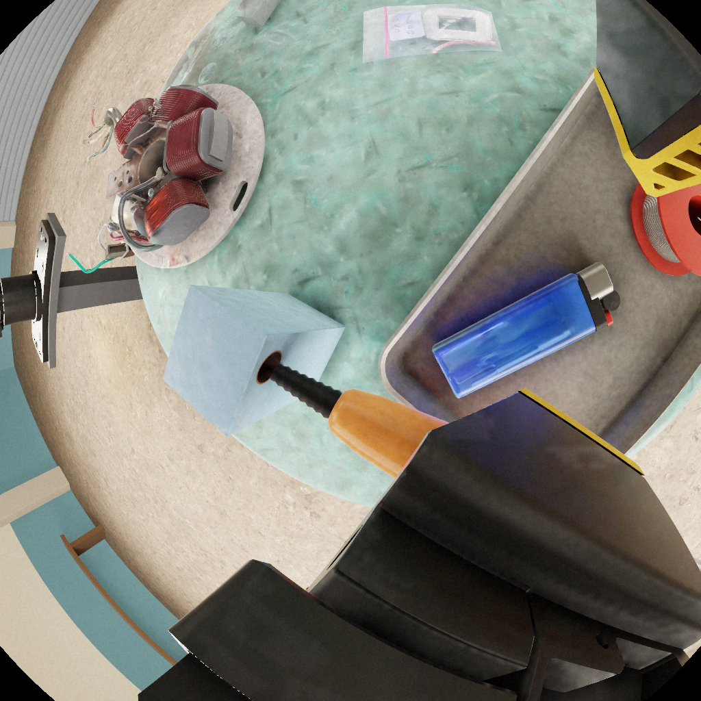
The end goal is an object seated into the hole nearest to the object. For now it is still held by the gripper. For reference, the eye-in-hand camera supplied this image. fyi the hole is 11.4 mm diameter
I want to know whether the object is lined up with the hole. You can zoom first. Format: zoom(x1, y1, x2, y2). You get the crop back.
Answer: zoom(230, 310, 370, 450)
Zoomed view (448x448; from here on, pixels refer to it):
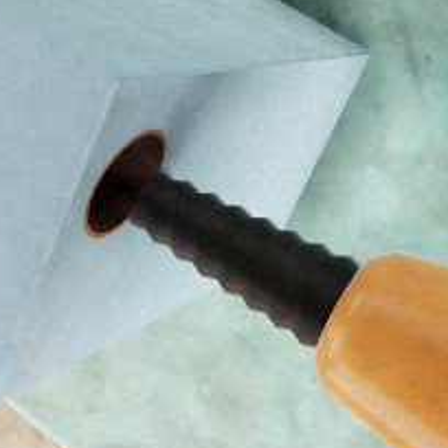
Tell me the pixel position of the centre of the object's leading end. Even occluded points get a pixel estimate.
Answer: [145, 196]
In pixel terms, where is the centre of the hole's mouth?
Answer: [126, 184]
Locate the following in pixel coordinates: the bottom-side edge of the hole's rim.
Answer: [94, 232]
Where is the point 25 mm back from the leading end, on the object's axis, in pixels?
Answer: [358, 318]
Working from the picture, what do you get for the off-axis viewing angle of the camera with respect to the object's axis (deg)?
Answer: 68 degrees
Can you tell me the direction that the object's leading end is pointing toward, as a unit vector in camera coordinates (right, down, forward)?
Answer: [-0.87, -0.45, 0.20]
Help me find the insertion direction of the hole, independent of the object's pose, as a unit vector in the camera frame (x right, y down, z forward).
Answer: [-0.84, -0.50, 0.22]
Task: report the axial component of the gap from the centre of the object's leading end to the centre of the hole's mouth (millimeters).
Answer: 1.1 mm
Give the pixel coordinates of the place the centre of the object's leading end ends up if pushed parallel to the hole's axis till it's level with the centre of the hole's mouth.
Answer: [137, 191]
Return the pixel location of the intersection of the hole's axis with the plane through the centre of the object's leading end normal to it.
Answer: [134, 190]
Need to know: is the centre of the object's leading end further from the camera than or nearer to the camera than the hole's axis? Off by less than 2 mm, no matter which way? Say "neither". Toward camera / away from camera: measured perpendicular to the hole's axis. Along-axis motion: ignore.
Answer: Further
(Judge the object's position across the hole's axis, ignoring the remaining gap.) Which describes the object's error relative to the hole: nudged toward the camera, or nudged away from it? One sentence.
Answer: It's nudged away from the camera.
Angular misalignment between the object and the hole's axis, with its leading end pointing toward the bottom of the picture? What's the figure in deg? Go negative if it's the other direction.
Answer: 3
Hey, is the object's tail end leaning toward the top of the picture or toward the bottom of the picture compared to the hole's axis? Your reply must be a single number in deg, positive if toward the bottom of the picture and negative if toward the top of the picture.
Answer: -3
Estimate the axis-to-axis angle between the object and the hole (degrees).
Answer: 3 degrees
